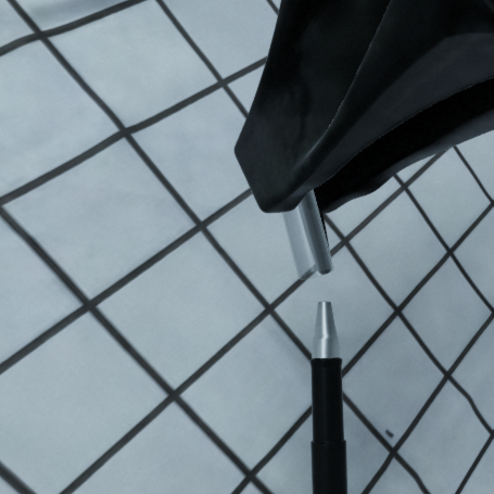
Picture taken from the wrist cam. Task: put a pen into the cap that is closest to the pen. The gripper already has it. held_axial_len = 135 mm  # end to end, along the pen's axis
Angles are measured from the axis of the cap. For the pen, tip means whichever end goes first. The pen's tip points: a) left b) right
b
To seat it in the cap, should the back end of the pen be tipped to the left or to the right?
right
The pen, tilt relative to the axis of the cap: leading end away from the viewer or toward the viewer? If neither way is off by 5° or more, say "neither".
neither
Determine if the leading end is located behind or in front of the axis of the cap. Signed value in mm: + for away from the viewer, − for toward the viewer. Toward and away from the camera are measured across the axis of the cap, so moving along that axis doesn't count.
2.4
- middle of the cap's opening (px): (316, 274)
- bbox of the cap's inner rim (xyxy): [299, 269, 332, 279]
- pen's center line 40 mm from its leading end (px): (328, 453)
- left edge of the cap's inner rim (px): (299, 278)
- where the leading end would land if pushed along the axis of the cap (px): (317, 275)
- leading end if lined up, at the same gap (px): (323, 300)
